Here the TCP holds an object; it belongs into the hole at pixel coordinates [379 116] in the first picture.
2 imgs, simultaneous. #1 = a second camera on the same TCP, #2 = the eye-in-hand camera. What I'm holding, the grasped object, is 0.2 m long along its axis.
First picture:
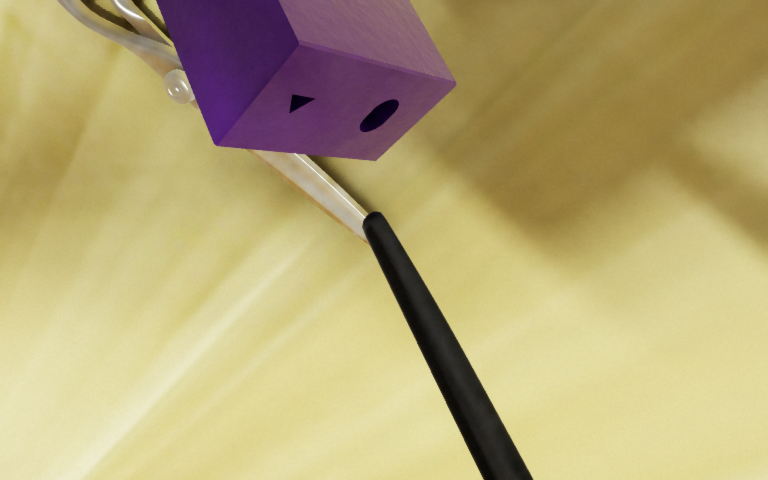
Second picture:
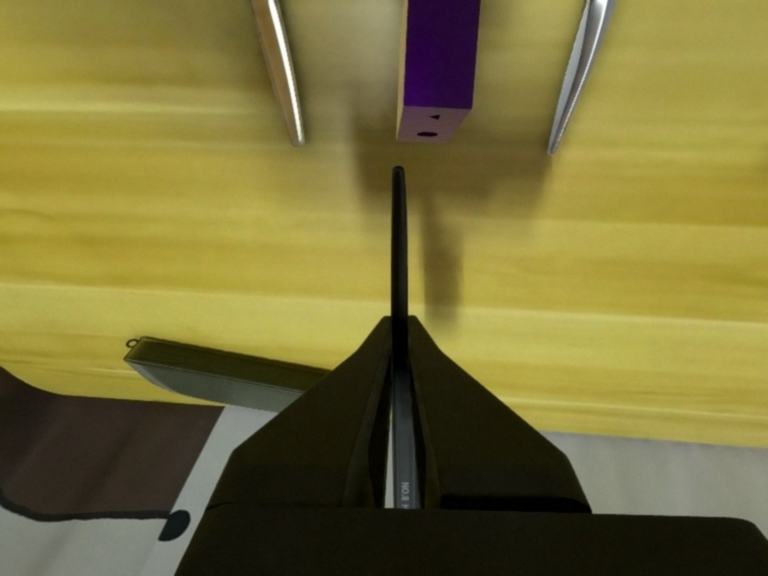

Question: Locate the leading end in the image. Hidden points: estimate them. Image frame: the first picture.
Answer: [369, 215]
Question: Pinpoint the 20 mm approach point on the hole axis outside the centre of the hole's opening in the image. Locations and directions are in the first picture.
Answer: [438, 230]
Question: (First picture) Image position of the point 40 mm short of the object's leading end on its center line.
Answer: [501, 465]
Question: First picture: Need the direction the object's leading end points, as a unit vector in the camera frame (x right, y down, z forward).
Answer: [-0.44, -0.82, 0.37]
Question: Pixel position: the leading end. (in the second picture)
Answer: [398, 165]
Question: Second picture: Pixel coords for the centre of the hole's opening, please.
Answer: [427, 134]
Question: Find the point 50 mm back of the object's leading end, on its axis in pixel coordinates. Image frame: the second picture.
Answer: [399, 302]
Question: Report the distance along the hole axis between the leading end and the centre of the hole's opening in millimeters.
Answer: 11 mm
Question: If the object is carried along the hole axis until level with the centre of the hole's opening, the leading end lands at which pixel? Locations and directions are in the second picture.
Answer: [399, 133]
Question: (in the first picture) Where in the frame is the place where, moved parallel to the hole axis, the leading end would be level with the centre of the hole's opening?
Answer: [340, 155]
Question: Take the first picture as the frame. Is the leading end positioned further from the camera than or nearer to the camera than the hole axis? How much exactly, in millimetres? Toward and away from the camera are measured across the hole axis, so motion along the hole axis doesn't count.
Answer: further, 6 mm
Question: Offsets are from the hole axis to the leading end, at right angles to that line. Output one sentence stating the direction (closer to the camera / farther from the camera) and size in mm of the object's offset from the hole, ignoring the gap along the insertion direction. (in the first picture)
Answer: The object is 6 mm farther from the camera.
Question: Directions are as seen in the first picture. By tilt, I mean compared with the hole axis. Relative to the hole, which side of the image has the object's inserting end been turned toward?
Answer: Left
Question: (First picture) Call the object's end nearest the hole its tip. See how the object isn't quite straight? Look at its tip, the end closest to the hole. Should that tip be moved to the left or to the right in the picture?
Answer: Right
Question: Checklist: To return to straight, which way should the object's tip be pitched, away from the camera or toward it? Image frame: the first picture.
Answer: The tip should be pitched 2.6° toward the camera.
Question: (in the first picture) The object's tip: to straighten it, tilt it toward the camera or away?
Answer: Toward, by 2.6°.
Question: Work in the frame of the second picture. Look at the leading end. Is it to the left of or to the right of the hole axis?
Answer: left
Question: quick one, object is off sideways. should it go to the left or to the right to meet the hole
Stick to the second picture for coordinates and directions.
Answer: to the right
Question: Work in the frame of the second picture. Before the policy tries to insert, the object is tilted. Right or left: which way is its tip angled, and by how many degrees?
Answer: Left, 3.4 degrees
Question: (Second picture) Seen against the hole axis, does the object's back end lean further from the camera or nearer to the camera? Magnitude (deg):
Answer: nearer, 0.5°
